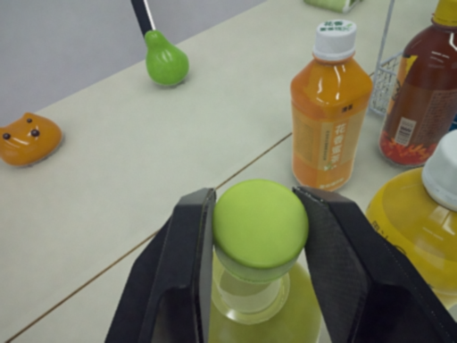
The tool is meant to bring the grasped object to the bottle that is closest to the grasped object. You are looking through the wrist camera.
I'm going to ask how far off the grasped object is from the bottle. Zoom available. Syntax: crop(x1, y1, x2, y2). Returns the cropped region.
crop(170, 170, 340, 340)
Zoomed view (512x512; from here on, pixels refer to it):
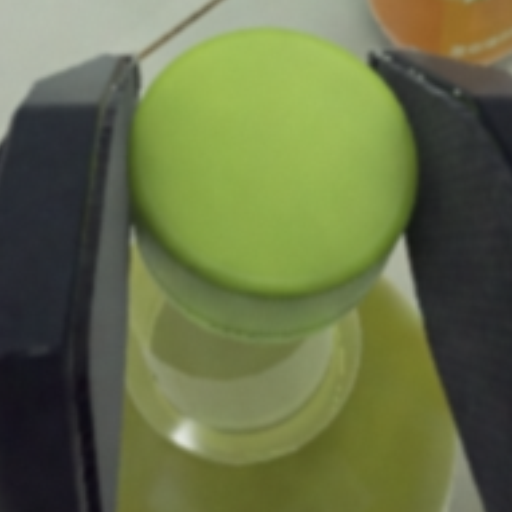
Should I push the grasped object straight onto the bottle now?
No. Tilt the grasped object's top 7° left and 11° farther from the camera, pivoting on its bottom. Move the grasped object 6 mm left and 4 mm closer to the camera. Then push it straight on.
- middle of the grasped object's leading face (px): x=259, y=211
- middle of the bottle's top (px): x=223, y=274
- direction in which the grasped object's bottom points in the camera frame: [0.02, 0.55, 0.84]
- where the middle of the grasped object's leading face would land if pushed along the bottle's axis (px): x=264, y=234
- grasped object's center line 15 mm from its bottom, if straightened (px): x=246, y=137
